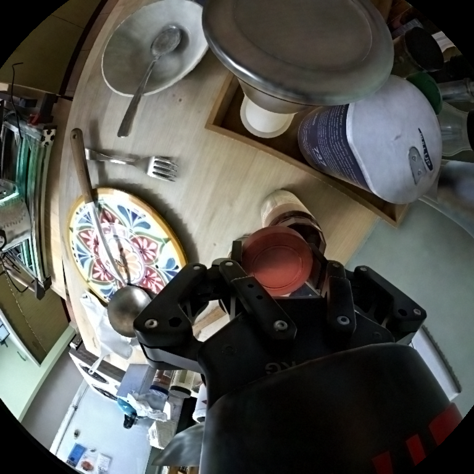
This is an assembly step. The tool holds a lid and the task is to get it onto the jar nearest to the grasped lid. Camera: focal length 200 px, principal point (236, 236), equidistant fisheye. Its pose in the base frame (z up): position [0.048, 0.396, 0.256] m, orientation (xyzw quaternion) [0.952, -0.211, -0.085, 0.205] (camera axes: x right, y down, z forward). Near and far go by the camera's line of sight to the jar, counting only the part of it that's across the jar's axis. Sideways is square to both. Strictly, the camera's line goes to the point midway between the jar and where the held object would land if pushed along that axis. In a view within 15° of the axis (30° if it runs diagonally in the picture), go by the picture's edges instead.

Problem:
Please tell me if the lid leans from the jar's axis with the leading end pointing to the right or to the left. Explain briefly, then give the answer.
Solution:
Leading end at (274, 258)
10 mm back along its center line: (276, 265)
If it were straight, that would be at (275, 265)
The difference has a component of 1.0 px to the right
At about 1.34 px/mm, that's 1.0 / 1.34 = 0.7 mm
Its back end leans asin(0.7 / 10) = 4° that way, so its leading end points to the left
Answer: Left

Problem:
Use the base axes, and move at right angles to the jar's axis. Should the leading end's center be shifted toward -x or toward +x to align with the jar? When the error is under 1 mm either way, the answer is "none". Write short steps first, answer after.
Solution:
Move to the right ≈ 20.8 mm, along [1.00, -0.10, 0.00]
Move further from the camera ≈ 4.4 mm, along [-0.10, -1.00, 0.00]
x: 20.8 × 1.0 + 4.4 × -0.1 = 20.4 mm
Answer: +x

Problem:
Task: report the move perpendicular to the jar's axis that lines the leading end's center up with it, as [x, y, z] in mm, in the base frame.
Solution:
[20.3, -6.4, 0.0]

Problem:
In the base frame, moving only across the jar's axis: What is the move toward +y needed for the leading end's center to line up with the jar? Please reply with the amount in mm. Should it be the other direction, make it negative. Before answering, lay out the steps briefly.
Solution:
Move to the right ≈ 20.8 mm, along [1.00, -0.10, 0.00]
Move further from the camera ≈ 4.4 mm, along [-0.10, -1.00, 0.00]
y: 20.8 × -0.1 + 4.4 × -1.0 = -6.5 mm
Answer: -6.5

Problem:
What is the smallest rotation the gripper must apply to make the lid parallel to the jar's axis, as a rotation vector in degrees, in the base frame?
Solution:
[0, -4, 0]

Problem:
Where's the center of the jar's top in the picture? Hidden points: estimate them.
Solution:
(298, 249)

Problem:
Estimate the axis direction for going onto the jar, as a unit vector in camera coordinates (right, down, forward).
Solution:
[0.08, -0.43, 0.90]

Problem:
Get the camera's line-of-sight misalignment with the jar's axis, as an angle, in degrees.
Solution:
31

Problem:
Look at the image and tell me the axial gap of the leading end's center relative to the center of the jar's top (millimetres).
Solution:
9.1

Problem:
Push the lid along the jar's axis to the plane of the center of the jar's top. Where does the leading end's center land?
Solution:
(273, 252)
